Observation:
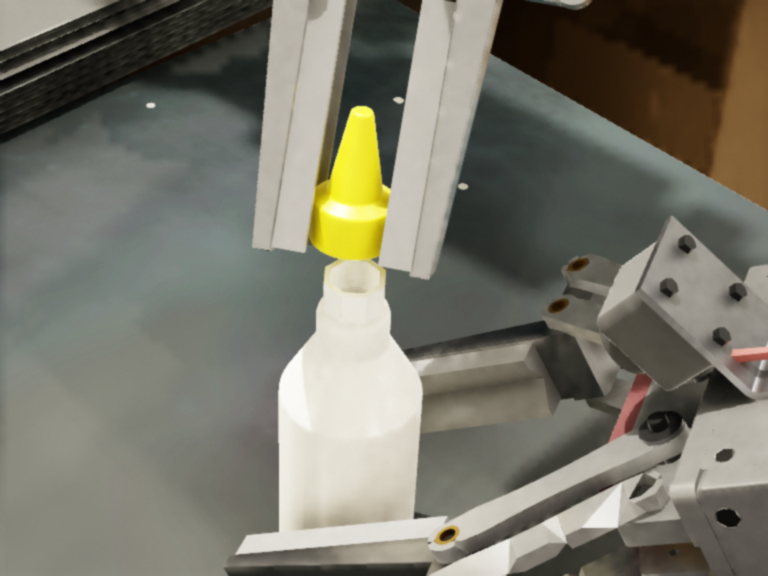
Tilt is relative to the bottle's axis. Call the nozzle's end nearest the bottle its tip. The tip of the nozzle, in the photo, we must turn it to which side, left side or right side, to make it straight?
right
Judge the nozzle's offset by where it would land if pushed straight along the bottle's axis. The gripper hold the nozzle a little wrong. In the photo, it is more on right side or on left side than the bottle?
Left side
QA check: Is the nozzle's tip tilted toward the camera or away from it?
The tip is tilted 7° toward the camera.
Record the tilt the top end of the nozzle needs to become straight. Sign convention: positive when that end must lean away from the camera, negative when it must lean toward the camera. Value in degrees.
-7°
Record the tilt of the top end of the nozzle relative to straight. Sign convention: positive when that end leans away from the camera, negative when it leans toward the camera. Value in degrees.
7°
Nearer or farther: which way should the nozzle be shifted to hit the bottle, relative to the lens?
Nearer
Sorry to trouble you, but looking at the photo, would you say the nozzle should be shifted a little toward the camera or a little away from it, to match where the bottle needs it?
toward
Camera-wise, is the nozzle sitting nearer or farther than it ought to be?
farther
